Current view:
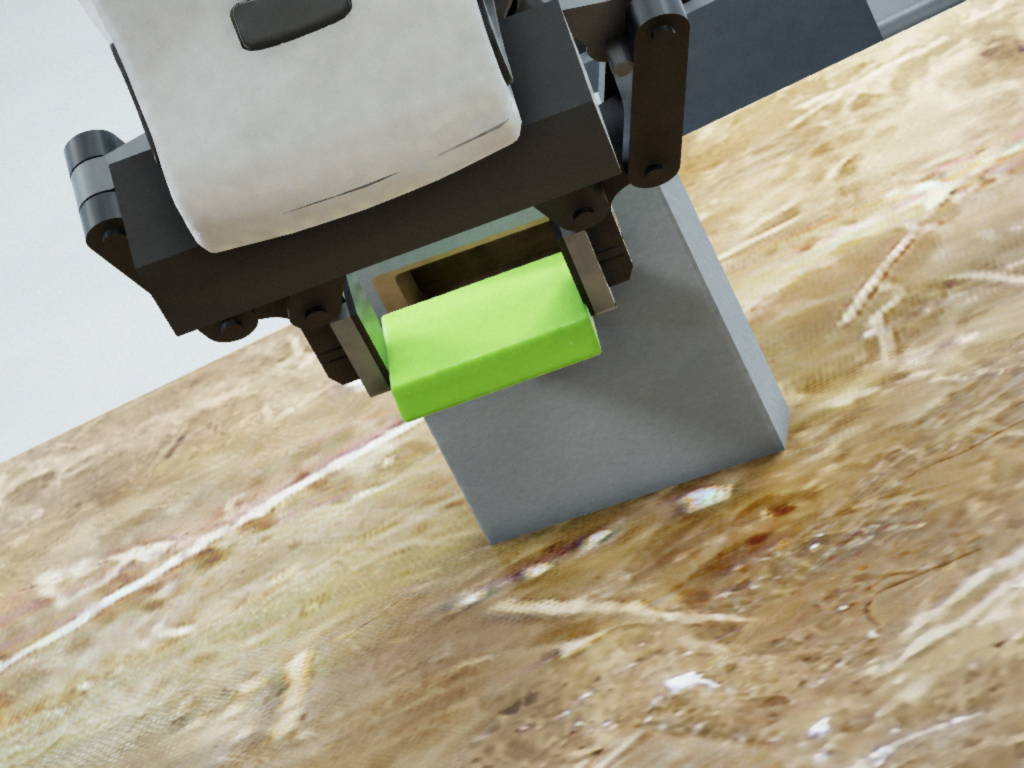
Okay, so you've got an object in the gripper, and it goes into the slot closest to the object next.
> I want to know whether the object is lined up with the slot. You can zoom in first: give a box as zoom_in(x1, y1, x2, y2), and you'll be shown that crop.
zoom_in(290, 50, 700, 460)
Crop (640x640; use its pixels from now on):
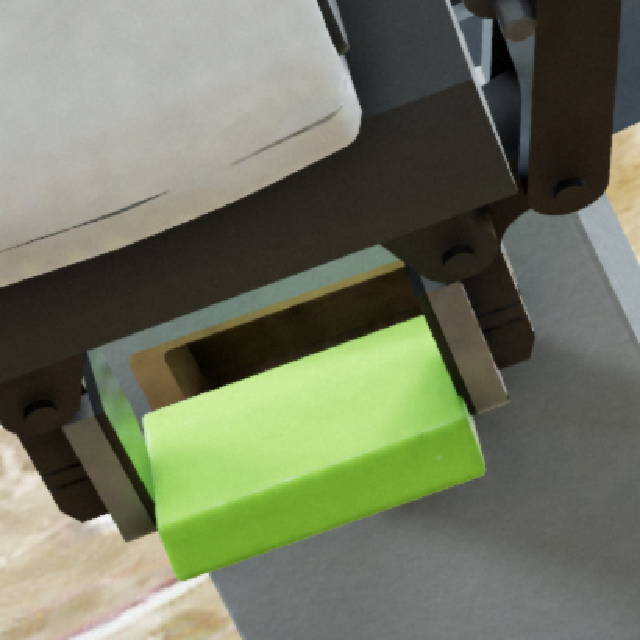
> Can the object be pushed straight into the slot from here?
Not yet. Swing the object's rear end 8.7 degrees left and 10.7 degrees away from the camera, pivoting on its leading end. Turn it 4.9 degrees counterclockwise, as seen from its rear end. Shift the object 1 mm right and 4 mm toward the camera. Then push it straight in.
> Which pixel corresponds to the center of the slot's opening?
(324, 332)
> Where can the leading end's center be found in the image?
(299, 388)
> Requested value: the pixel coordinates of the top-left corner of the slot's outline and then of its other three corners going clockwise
(161, 352), (458, 247), (490, 313), (193, 416)
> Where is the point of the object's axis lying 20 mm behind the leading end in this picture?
(307, 434)
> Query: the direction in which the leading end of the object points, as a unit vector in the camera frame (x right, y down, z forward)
[-0.07, -0.36, 0.93]
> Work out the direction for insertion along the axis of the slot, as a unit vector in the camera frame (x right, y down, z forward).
[0.13, -0.49, 0.86]
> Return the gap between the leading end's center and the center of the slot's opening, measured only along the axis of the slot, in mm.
12 mm
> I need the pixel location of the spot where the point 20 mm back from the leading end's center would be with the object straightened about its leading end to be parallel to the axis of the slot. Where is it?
(281, 451)
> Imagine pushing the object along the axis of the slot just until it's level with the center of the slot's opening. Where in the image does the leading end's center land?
(309, 353)
